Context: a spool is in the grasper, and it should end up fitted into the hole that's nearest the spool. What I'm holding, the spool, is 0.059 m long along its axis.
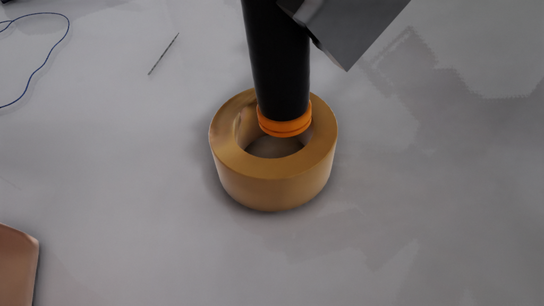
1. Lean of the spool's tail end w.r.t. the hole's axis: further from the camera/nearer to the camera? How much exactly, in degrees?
Further, 4 deg
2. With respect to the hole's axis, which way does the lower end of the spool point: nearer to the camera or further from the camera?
Nearer
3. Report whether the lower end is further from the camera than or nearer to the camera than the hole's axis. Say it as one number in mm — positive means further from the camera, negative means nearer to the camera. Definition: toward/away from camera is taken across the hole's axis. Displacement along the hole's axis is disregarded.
+0.2
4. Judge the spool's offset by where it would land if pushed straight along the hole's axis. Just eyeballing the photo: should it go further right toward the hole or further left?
It should go further left.
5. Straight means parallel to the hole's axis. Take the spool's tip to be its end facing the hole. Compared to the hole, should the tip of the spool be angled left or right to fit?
Left.
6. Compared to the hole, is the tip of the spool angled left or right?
Right.
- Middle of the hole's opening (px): (273, 126)
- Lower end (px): (284, 119)
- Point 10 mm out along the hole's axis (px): (272, 104)
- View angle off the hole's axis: 43 deg
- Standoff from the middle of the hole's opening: 2.7 mm
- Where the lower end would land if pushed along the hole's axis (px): (284, 125)
